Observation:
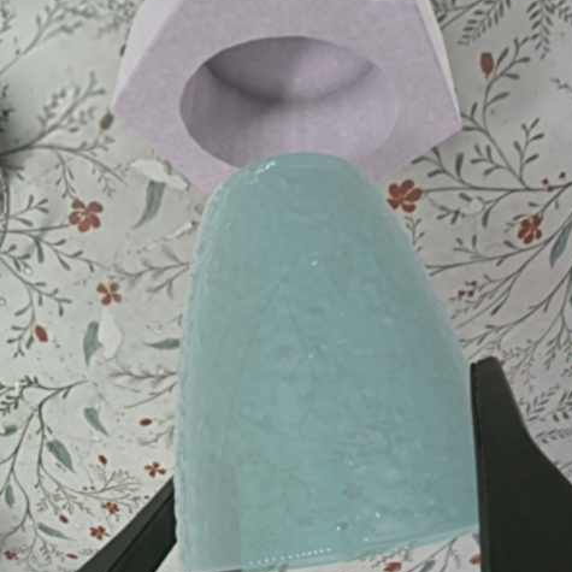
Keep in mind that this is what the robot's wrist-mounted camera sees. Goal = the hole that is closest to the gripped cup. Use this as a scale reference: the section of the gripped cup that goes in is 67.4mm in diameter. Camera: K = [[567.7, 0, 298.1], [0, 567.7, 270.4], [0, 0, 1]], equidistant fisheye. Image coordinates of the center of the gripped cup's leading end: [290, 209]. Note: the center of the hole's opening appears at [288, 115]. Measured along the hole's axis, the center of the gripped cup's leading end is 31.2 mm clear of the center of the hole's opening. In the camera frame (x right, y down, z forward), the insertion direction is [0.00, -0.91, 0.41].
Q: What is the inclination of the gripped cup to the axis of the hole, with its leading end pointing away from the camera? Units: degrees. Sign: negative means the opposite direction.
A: 7
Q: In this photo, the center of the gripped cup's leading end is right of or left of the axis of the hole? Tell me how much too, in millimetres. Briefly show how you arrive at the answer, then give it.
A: Leading end at [290, 209], hole at [288, 115]
Gap along the axis ≈ 31.2 mm
Pushed straight in, it lands at [291, 128]
Its miss has a component of 2.7 px right
Scale that way ≈ 3.1 px/mm
Offset = 2.7 / 3.1 = 0.9 mm
Answer: right, 0.9 mm
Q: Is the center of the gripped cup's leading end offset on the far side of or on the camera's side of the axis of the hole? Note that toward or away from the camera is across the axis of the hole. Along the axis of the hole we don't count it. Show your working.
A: Leading end at [290, 209], hole at [288, 115]
Gap along the axis ≈ 31.2 mm
Pushed straight in, it lands at [291, 128]
Its miss has a component of 12.3 px away from the camera
Scale that way ≈ 1.93 px/mm
Offset = 12.3 / 1.93 = 6.4 mm
Answer: far side
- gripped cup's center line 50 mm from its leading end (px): [317, 365]
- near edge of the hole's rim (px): [289, 35]
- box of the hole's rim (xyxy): [180, 35, 397, 175]
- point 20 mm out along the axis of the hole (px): [288, 166]
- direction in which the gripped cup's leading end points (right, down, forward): [-0.14, -0.85, 0.51]
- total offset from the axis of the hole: 6.4 mm
